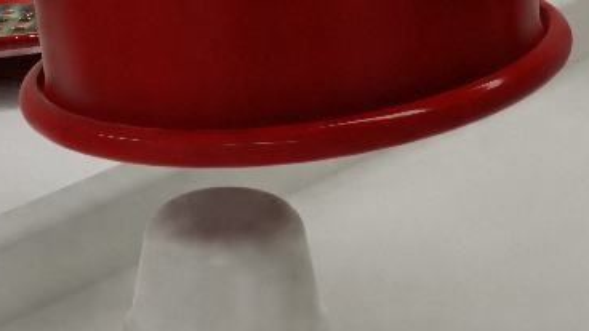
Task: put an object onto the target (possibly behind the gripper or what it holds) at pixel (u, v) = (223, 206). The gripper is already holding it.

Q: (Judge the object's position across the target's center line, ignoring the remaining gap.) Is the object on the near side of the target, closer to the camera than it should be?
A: Yes
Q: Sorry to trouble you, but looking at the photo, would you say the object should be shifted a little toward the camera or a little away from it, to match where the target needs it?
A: away
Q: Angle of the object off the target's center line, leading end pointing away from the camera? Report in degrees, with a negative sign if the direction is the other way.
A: -2
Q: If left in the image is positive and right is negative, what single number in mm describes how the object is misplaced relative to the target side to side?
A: -12.1 mm
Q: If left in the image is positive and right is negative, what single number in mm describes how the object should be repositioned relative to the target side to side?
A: +12.1 mm
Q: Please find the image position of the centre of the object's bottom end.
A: [291, 78]
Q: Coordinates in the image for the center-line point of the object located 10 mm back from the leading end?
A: [284, 21]
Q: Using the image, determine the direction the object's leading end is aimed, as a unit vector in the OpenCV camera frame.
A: [0.15, 0.91, 0.38]
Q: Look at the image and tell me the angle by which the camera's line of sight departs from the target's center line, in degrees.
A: 67
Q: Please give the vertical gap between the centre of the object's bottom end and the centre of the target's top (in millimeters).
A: 24.1
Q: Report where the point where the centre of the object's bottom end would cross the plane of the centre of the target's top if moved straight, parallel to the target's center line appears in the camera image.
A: [293, 210]
